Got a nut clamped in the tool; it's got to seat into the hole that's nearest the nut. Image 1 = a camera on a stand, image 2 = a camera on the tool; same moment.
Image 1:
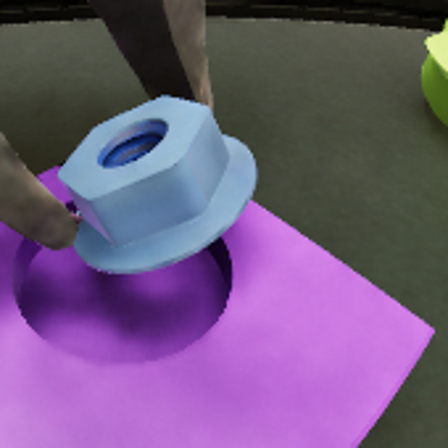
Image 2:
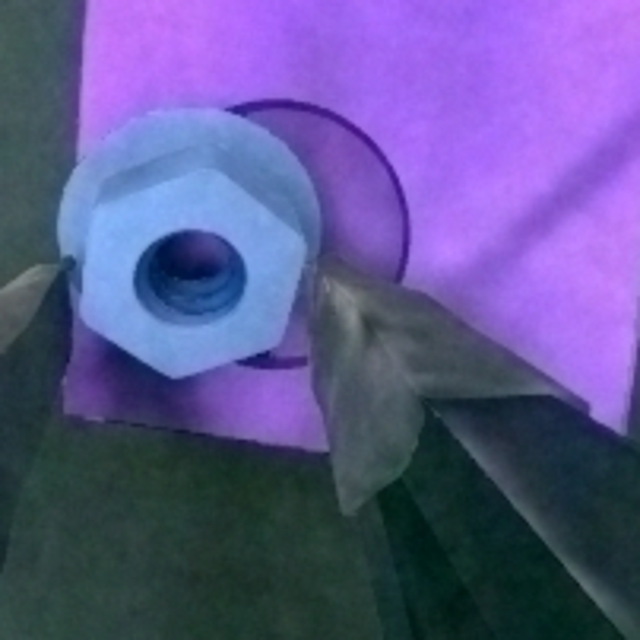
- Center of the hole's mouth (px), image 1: [122, 265]
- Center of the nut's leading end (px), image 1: [162, 200]
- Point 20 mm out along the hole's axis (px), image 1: [119, 178]
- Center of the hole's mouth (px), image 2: [270, 236]
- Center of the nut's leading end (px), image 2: [191, 236]
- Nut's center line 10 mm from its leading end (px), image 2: [191, 272]
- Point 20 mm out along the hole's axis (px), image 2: [254, 240]
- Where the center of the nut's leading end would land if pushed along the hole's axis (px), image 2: [204, 234]
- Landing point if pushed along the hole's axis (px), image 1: [160, 236]

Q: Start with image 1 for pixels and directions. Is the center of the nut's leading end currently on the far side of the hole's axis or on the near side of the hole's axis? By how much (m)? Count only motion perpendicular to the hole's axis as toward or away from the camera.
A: Far side, 0.0069 m

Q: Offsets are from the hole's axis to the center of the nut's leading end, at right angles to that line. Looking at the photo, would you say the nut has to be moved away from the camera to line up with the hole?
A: No

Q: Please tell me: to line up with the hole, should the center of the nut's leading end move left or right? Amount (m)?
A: Left, 0.0067 m

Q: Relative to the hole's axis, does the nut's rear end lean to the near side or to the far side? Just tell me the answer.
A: Far side

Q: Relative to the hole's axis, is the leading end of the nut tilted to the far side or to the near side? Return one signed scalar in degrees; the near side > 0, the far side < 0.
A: 8
